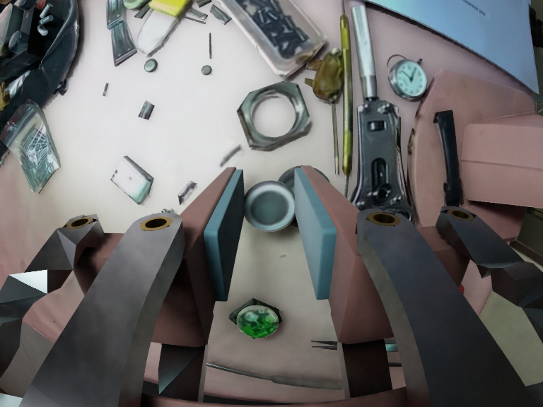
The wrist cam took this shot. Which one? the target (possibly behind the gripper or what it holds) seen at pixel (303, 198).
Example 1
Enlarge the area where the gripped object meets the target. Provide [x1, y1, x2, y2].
[200, 60, 390, 250]
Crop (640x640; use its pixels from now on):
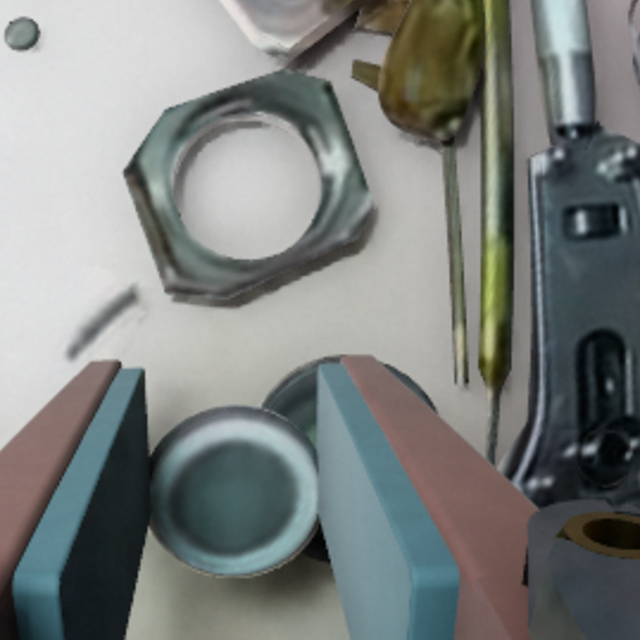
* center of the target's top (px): [349, 464]
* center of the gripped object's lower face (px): [234, 490]
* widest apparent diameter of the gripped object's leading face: 181 px
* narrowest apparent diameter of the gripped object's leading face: 167 px
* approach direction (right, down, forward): [-0.01, -0.22, 0.98]
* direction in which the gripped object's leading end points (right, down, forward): [-0.02, -0.34, 0.94]
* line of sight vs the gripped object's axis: 20°
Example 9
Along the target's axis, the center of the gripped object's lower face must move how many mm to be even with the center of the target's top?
Hard to tell from nearly end-on: about 17 to 31 mm. A side view would help.
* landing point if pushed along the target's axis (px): [233, 461]
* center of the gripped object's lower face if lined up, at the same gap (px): [368, 494]
